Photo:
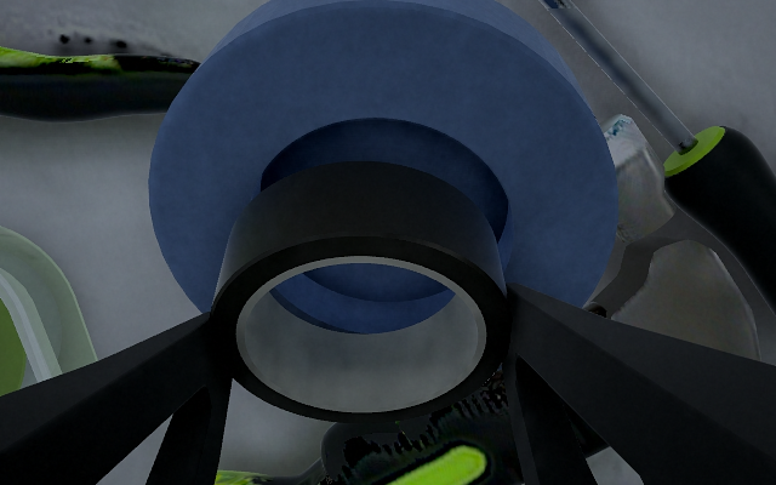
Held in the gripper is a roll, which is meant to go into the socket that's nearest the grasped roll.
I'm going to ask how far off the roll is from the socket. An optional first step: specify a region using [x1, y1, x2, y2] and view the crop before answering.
[130, 0, 600, 470]
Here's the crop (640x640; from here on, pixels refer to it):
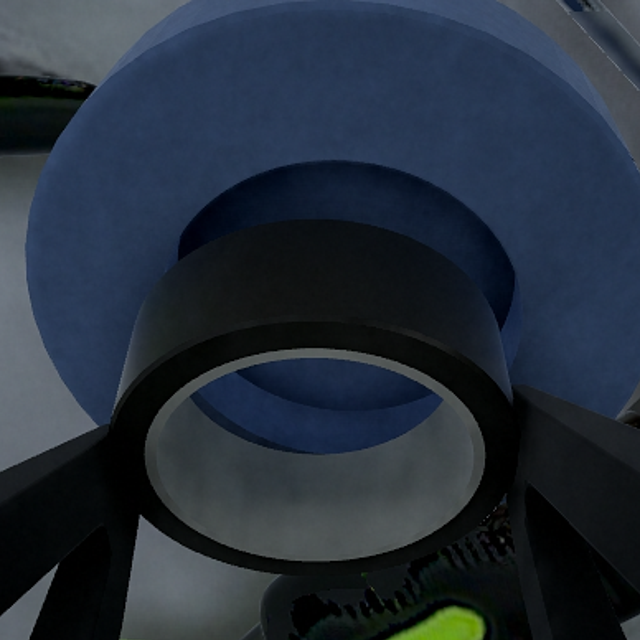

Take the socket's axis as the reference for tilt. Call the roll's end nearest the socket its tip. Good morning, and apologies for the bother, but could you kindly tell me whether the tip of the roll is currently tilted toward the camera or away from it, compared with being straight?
Toward

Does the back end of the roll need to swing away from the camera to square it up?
No

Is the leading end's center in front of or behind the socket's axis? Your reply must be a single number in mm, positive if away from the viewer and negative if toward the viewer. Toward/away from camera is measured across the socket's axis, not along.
2.8

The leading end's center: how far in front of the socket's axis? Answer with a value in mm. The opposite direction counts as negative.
-2.8

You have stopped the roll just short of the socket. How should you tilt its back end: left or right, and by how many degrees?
Left, 5°

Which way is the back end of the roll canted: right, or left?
It's canted right.

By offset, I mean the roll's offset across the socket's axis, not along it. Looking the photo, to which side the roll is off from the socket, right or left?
Left

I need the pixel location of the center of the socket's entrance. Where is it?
(340, 326)

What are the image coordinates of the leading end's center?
(317, 366)

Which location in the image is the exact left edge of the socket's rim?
(160, 303)

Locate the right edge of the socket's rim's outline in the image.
(517, 348)

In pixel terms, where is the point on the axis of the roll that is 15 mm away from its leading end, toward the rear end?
(316, 450)

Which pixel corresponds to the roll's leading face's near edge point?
(337, 217)

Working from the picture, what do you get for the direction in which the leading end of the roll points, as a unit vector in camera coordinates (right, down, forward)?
[-0.02, -0.68, 0.73]

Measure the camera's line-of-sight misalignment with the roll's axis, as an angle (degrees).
45°

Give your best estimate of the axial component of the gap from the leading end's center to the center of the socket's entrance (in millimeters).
6.1 mm

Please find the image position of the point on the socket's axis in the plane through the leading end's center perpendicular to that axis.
(337, 352)

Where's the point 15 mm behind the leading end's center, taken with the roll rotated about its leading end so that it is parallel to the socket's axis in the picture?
(307, 440)

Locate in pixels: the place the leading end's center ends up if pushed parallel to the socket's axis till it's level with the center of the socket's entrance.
(321, 339)
